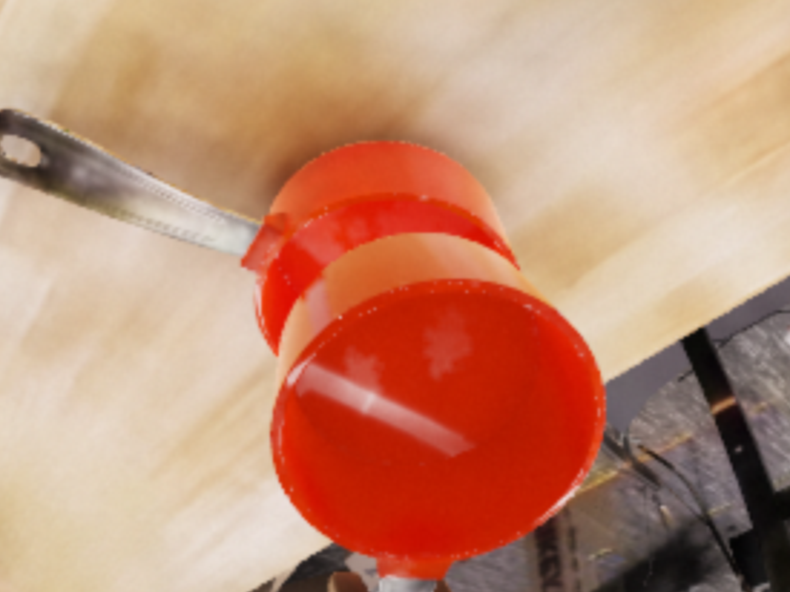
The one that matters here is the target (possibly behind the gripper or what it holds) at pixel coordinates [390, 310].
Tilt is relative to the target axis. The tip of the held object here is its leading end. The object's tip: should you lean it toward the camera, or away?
toward
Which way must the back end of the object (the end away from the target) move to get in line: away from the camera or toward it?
Away from the camera
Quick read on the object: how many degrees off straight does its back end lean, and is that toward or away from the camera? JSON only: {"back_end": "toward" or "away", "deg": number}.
{"back_end": "toward", "deg": 15}
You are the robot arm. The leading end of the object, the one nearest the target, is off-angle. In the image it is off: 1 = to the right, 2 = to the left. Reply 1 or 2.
2
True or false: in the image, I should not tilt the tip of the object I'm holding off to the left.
True
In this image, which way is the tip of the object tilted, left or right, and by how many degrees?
Left, 6 degrees
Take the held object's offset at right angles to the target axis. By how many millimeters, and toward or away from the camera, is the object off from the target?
13.6 mm toward the camera.
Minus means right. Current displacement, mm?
-5.0 mm
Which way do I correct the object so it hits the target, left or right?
left
